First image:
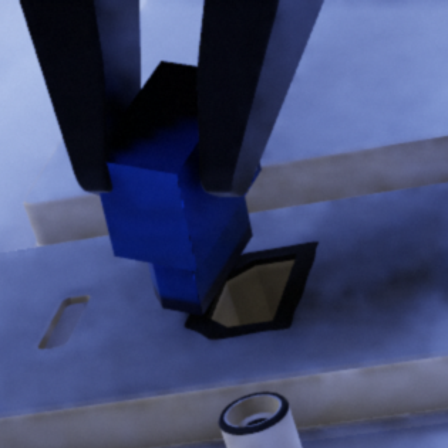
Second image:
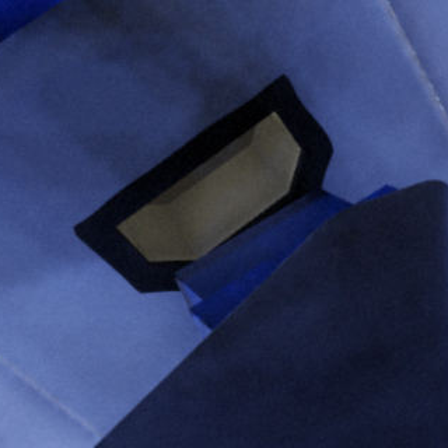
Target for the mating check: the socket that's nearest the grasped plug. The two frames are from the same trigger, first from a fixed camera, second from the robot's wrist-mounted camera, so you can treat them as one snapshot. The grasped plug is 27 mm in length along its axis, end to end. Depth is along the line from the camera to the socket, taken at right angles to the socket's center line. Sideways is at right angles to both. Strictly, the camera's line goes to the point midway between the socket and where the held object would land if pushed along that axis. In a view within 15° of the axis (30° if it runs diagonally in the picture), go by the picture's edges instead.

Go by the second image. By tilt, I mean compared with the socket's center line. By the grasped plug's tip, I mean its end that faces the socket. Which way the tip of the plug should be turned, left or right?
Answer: It should be turned to the right.
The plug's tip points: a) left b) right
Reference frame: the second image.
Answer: a
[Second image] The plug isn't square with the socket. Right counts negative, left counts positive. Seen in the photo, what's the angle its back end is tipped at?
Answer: -12°
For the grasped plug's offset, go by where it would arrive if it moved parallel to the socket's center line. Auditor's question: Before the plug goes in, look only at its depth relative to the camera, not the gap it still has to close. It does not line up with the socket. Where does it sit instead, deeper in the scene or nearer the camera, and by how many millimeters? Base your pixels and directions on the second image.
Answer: Deeper in the scene, 6.3 mm
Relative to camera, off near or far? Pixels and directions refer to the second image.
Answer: Far
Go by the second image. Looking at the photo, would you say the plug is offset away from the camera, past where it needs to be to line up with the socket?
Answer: Yes
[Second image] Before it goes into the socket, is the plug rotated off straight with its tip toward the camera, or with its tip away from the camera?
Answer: It's rotated with its tip away from the camera.
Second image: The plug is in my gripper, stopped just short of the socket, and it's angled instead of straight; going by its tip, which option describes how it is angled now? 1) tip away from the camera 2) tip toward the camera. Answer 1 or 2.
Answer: 1
